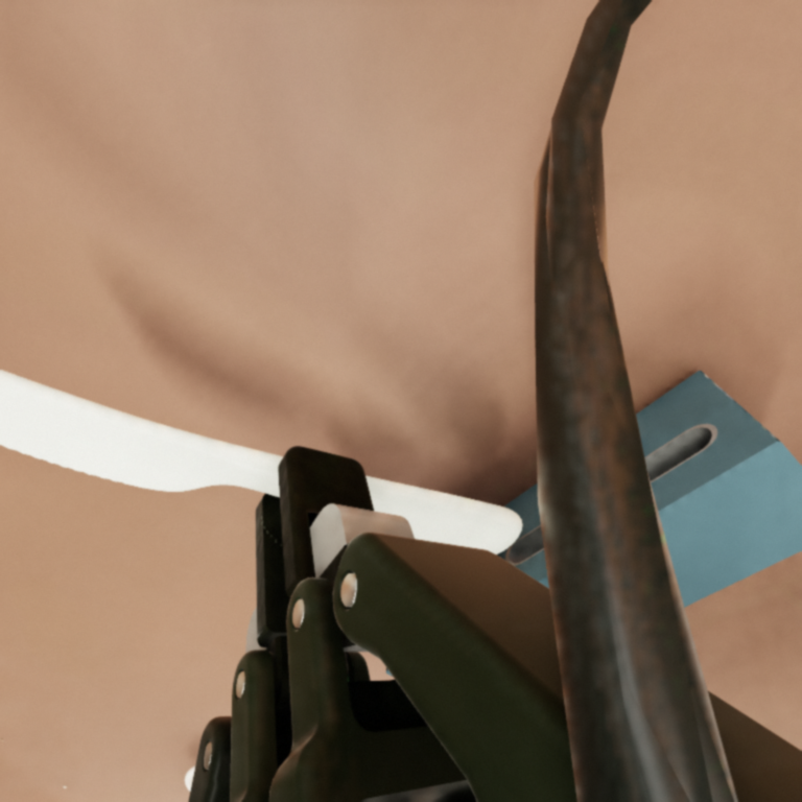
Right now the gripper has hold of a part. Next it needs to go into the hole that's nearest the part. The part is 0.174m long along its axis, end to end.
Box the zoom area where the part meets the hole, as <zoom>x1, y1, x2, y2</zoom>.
<zoom>350, 320, 690, 660</zoom>
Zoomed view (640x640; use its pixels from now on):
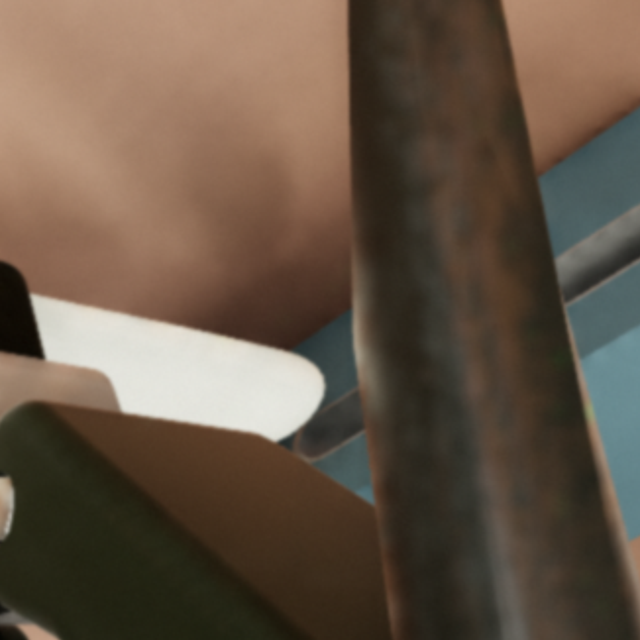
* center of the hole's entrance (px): (353, 413)
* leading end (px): (303, 414)
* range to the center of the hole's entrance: 17.3 cm
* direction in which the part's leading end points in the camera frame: [0.83, 0.33, 0.45]
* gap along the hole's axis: 8.2 mm
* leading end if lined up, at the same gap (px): (323, 391)
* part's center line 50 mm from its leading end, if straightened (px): (98, 260)
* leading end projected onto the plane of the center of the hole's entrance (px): (333, 436)

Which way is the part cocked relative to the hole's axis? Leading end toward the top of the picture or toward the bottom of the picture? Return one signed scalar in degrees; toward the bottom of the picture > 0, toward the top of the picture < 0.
-15.7

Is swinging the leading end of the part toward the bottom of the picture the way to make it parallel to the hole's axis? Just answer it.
yes

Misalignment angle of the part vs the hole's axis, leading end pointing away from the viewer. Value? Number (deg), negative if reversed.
7.8

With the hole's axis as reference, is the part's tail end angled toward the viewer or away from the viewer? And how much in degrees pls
toward, 7.8°
